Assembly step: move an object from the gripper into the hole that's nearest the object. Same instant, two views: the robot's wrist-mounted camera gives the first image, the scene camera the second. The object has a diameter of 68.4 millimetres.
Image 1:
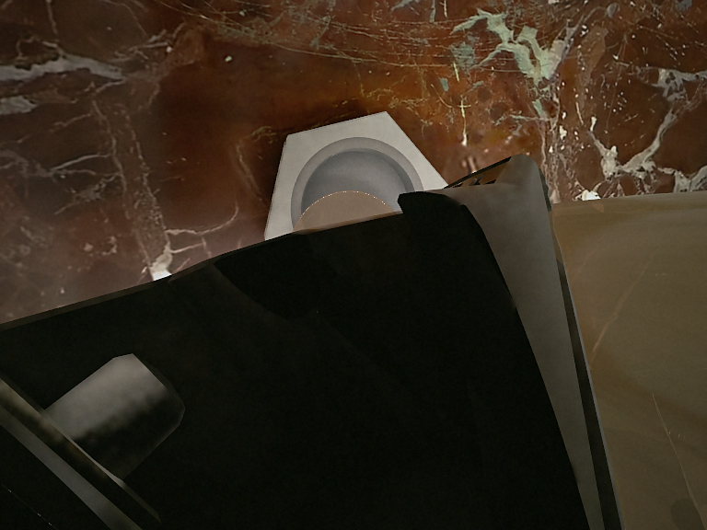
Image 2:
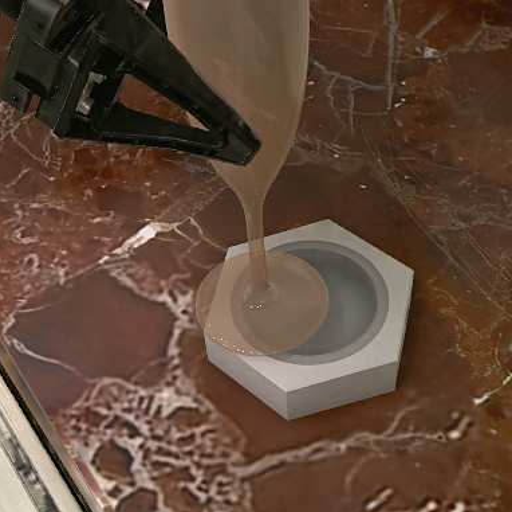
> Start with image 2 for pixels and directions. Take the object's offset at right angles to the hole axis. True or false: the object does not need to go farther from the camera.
False
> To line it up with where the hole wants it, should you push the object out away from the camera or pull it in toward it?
Push out
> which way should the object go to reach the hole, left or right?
right
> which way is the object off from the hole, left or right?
left
